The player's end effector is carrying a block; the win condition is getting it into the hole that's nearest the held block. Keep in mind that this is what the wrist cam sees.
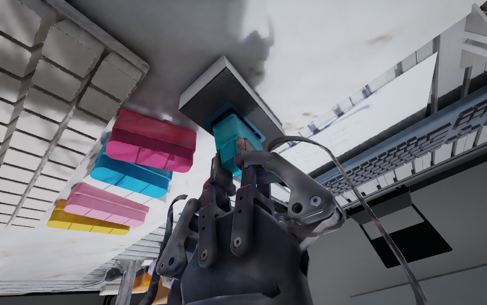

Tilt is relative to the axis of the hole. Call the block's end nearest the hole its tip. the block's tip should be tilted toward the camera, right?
no

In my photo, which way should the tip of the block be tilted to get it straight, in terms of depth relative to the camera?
Away from the camera

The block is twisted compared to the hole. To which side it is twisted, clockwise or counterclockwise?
Clockwise

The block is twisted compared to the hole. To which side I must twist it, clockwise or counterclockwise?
Counterclockwise
